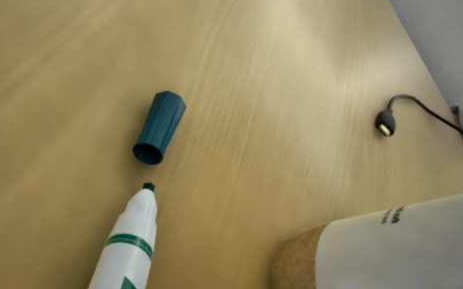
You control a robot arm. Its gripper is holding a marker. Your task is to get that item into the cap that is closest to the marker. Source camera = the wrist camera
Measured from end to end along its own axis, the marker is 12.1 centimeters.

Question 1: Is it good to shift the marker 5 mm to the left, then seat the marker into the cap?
Not yet. Tilt the marker's rear end 3 degrees to the left and 12 degrees away from the viewer, pivoting on its leading end. Then make that move, and guide it straight in.
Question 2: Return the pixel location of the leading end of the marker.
(148, 183)
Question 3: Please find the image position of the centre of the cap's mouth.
(147, 153)
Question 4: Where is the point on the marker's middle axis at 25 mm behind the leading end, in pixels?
(135, 225)
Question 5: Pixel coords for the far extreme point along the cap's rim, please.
(144, 162)
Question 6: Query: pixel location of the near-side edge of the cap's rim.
(151, 145)
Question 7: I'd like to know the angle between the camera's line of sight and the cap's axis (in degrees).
51
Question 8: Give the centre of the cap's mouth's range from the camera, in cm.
20.4 cm
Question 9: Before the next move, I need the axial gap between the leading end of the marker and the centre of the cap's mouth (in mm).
15
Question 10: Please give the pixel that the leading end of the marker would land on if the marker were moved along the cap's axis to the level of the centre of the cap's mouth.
(158, 158)
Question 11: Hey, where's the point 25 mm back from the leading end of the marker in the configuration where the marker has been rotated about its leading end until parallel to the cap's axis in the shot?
(128, 231)
